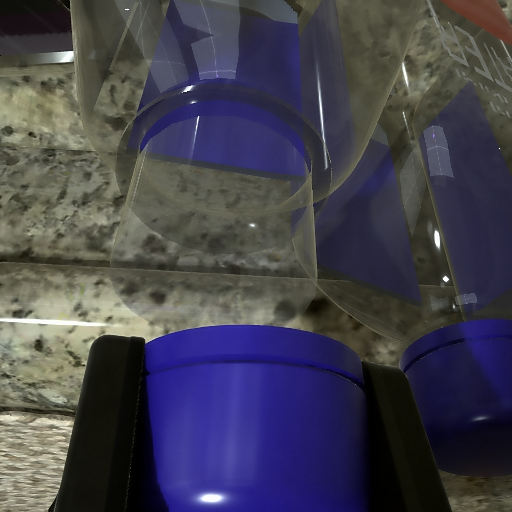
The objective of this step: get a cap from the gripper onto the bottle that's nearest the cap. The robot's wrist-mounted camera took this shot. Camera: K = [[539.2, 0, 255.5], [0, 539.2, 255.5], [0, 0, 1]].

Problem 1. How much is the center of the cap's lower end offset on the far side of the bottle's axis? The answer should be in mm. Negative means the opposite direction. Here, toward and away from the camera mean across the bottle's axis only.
+12
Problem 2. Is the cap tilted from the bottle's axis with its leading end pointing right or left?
left
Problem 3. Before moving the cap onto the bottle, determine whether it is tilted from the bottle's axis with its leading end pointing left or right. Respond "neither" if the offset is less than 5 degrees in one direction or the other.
neither
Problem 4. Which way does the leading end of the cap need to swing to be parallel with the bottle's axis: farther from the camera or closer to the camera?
farther
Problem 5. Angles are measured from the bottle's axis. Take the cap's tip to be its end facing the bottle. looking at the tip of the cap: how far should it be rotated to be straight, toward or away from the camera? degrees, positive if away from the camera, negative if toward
+10°
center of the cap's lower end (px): x=247, y=369
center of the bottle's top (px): x=213, y=284
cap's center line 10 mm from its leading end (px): x=245, y=446
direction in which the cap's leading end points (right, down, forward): [0.01, -0.86, 0.51]
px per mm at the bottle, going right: 8.1
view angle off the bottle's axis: 53 degrees
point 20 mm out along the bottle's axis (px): x=197, y=443
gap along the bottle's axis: 5 mm
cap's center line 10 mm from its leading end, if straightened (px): x=243, y=441
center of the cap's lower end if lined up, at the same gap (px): x=210, y=316
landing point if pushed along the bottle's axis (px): x=248, y=339
